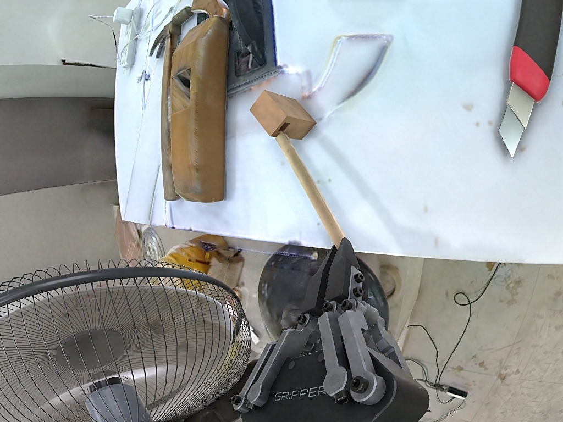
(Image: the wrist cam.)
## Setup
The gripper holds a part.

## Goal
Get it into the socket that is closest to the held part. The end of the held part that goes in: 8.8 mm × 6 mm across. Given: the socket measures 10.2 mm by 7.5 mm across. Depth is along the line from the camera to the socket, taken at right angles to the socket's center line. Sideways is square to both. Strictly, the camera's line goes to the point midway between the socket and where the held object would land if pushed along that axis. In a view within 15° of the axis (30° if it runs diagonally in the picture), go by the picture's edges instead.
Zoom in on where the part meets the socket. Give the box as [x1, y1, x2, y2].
[240, 80, 340, 180]
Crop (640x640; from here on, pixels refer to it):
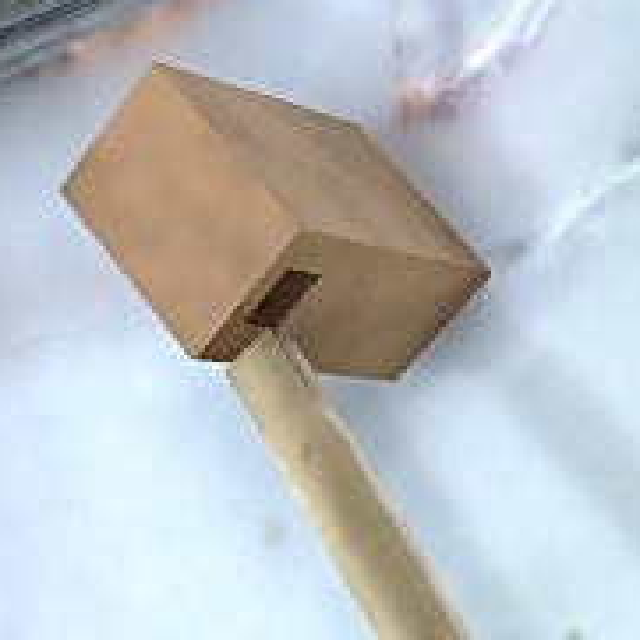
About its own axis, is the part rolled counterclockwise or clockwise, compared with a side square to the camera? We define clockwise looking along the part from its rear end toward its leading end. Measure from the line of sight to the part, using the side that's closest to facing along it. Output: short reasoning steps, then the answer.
Across its leading end, its midline runs from (235, 376) to (282, 333)
Square to the camera, that would run from (230, 371) to (287, 338)
So it's rolled about 21° counterclockwise
Final answer: counterclockwise
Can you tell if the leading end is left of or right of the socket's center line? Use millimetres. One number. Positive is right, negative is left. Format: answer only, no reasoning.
-7.0
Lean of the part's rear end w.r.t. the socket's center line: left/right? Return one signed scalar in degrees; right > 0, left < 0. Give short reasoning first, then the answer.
Leading end at (258, 355)
30 mm back along its center line: (360, 526)
If it were straight, that would be at (390, 522)
The difference has a component of 25.3 px left
At about 8.09 px/mm, that's 25.3 / 8.09 = 3.1 mm
Its rear end leans asin(3.1 / 30) = 6° that way, so its leading end points right
Final answer: -6
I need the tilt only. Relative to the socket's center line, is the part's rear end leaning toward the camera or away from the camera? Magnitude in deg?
toward, 8°
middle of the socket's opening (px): (281, 299)
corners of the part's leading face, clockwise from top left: (221, 370), (268, 326), (295, 340), (249, 382)
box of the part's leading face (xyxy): [221, 326, 295, 382]
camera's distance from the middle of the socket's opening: 22.7 cm
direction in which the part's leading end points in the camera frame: [-0.41, -0.83, 0.37]
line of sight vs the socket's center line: 61°
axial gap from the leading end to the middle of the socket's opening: 3.7 mm
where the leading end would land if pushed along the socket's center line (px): (243, 335)
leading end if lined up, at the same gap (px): (297, 318)
